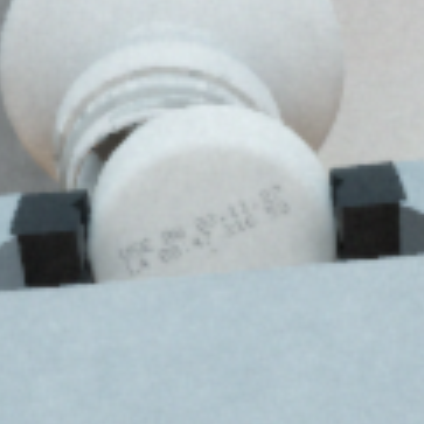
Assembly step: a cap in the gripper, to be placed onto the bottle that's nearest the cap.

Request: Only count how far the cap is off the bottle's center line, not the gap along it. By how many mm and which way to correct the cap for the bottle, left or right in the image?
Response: 7.6 mm left
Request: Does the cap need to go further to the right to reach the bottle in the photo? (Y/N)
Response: N
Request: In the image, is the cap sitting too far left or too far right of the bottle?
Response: Right
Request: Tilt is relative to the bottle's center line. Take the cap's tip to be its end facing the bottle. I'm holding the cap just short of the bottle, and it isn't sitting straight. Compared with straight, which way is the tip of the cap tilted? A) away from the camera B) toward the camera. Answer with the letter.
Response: A
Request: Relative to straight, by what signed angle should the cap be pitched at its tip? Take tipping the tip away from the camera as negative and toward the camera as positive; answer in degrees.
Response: +11°
